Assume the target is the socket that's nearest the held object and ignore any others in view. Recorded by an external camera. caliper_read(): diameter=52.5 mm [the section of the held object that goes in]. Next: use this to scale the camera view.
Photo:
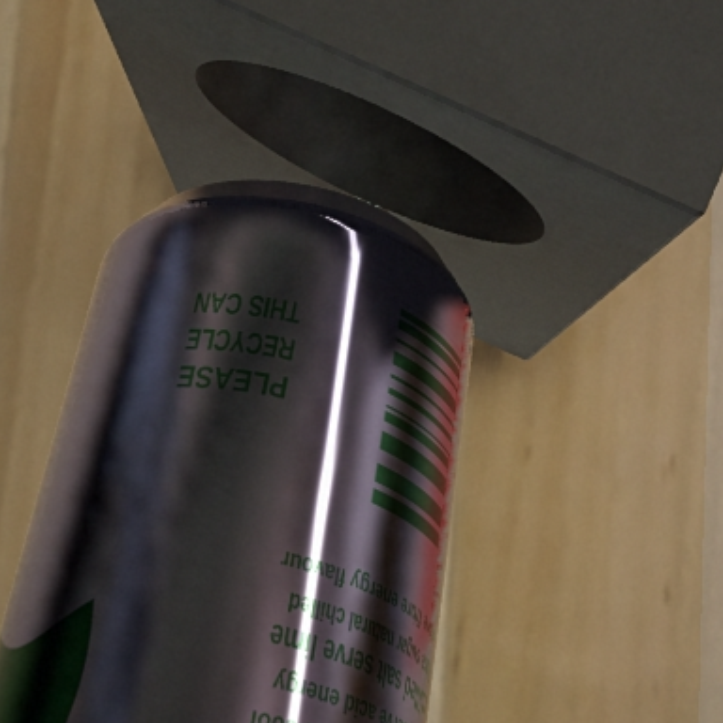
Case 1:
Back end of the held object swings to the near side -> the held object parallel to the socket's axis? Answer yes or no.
no
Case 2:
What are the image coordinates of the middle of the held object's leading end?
[295, 267]
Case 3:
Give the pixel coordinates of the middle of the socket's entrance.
[368, 158]
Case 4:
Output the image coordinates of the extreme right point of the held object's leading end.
[446, 306]
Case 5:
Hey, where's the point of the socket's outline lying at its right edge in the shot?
[539, 239]
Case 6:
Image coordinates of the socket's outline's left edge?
[194, 75]
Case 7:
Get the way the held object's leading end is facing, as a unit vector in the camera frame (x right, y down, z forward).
[0.13, -0.85, 0.51]
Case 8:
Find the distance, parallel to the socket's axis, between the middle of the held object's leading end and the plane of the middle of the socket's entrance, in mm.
19 mm
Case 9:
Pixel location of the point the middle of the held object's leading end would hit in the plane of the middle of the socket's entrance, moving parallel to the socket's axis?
[350, 150]
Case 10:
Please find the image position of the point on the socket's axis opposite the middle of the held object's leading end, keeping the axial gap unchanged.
[314, 275]
